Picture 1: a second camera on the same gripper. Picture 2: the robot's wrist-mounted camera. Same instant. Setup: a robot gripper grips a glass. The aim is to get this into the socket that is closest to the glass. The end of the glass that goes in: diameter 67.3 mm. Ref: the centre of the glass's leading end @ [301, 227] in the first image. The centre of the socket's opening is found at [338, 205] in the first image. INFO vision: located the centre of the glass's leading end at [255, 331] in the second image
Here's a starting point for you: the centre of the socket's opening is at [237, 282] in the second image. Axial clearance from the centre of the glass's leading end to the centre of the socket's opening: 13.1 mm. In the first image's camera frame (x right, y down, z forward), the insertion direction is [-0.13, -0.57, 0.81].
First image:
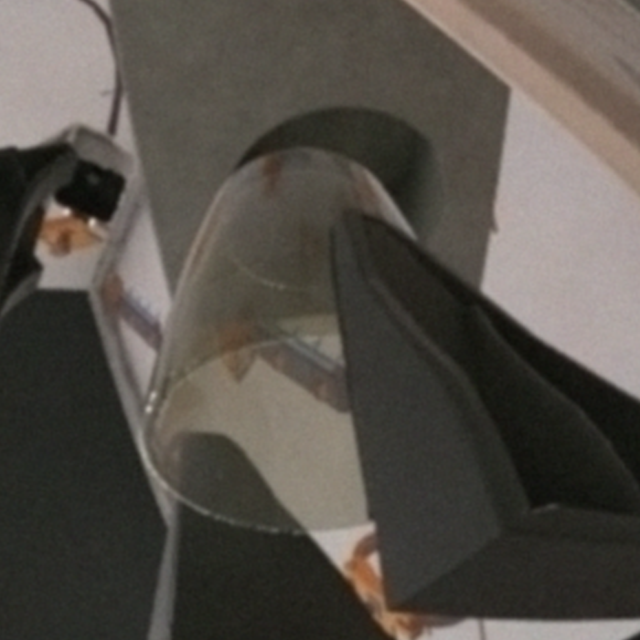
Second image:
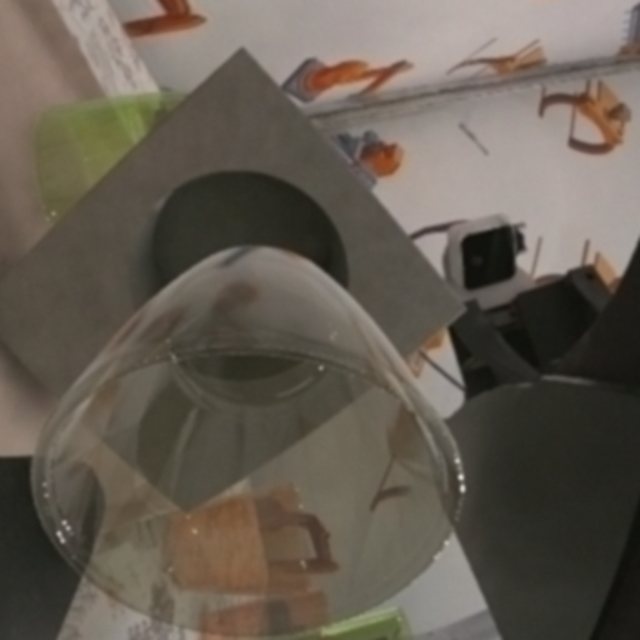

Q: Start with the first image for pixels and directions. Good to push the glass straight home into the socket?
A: No. Swing the glass's rear end 3° away from the viewer, pivoting on its leading end. Shift the glass 12 mm to the right and 4 mm away from the viewer. Then guide it straight in.
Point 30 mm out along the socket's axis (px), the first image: [351, 269]
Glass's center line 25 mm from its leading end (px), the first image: [304, 283]
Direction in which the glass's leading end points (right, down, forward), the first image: [-0.09, -0.54, 0.84]
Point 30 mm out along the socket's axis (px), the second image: [232, 316]
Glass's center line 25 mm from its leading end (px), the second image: [254, 374]
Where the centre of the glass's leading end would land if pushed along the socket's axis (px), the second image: [256, 316]
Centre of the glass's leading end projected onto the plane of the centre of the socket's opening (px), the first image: [297, 200]
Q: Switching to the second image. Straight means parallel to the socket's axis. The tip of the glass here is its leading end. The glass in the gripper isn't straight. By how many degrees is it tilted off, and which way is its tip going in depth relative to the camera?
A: 3°, tip toward the camera
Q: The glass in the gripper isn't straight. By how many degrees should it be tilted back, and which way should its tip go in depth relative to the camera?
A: 3°, tip away from the camera
